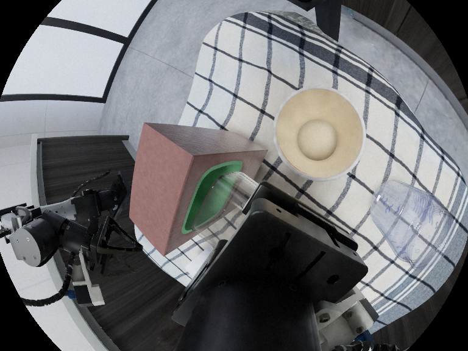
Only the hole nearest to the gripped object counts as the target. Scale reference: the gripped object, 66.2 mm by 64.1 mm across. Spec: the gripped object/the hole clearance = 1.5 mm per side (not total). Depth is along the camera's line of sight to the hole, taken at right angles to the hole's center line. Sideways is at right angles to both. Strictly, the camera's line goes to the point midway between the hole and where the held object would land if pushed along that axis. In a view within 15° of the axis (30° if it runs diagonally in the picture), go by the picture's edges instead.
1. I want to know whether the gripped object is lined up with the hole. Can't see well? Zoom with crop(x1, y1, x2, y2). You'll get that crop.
crop(160, 130, 280, 250)
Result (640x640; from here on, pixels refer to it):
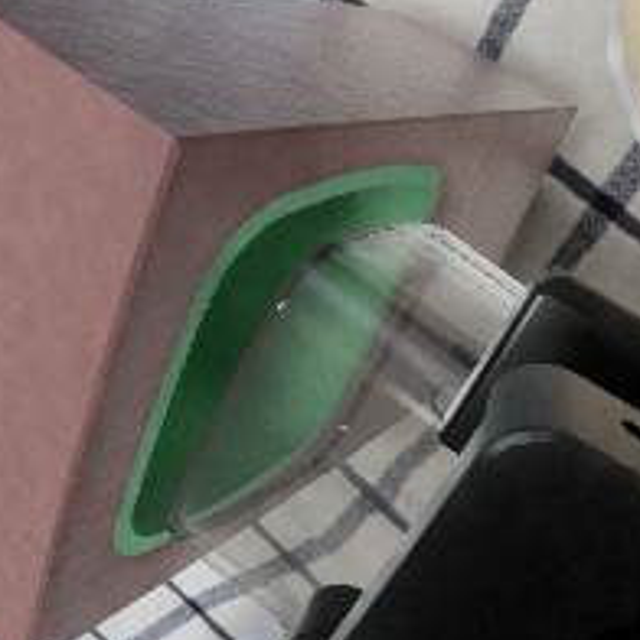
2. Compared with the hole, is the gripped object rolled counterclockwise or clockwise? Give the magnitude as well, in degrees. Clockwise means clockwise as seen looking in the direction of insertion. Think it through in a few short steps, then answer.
Across its leading end, its midline runs from (243, 505) to (397, 221)
Matched to the hole, that would run from (253, 499) to (388, 223)
So it's rolled about 7° clockwise
Final answer: Clockwise, 7°
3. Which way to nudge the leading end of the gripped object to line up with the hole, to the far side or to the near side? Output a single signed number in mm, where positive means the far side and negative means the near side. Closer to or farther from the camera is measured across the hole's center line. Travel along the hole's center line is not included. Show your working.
Leading end at (314, 375), hole at (289, 357)
Gap along the axis ≈ 3.2 mm
Pushed straight in, it lands at (300, 365)
Its miss has a component of 13.7 px to the far side
Scale that way ≈ 1.88 px/mm
Offset = 13.7 / 1.88 = 7.3 mm
Final answer: -7.3
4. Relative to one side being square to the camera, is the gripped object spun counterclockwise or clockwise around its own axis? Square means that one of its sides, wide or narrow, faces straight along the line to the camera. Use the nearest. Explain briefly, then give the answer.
Across its leading end, its midline runs from (243, 505) to (397, 221)
Square to the camera, that would run from (206, 516) to (421, 234)
So it's rolled about 26° counterclockwise
Final answer: Counterclockwise
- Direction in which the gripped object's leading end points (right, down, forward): [-0.79, -0.53, 0.32]
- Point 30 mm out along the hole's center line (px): (426, 455)
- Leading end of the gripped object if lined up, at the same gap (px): (303, 367)
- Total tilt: 1°
